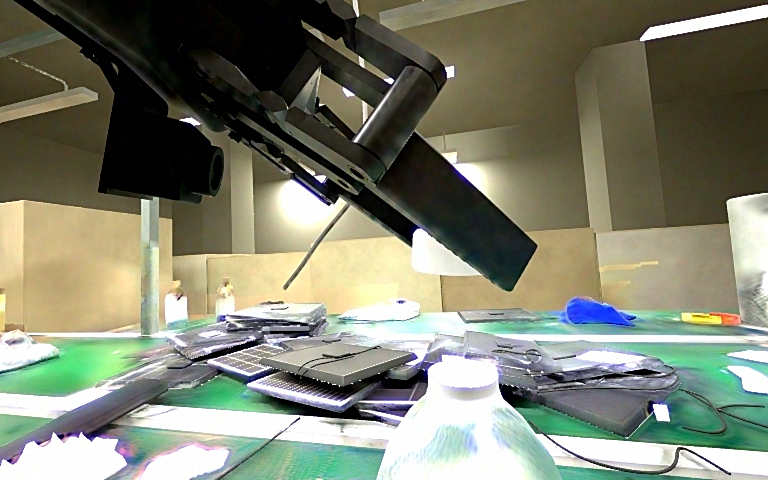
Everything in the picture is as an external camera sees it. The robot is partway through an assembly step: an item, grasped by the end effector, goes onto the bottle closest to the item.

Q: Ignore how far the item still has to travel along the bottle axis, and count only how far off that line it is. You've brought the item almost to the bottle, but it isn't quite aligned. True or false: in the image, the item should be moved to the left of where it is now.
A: False

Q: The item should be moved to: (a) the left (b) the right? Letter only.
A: b

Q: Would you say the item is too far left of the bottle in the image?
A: Yes

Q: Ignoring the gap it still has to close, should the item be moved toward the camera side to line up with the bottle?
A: No

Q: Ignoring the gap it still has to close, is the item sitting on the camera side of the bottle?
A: Yes

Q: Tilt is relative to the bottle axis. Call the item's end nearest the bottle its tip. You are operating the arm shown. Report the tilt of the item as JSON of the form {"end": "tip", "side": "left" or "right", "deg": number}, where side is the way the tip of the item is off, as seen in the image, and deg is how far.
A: {"end": "tip", "side": "left", "deg": 4}

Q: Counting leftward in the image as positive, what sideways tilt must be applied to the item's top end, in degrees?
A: 4°

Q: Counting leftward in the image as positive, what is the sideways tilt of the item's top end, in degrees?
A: -4°

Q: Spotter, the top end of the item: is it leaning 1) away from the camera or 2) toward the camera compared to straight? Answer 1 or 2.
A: 2
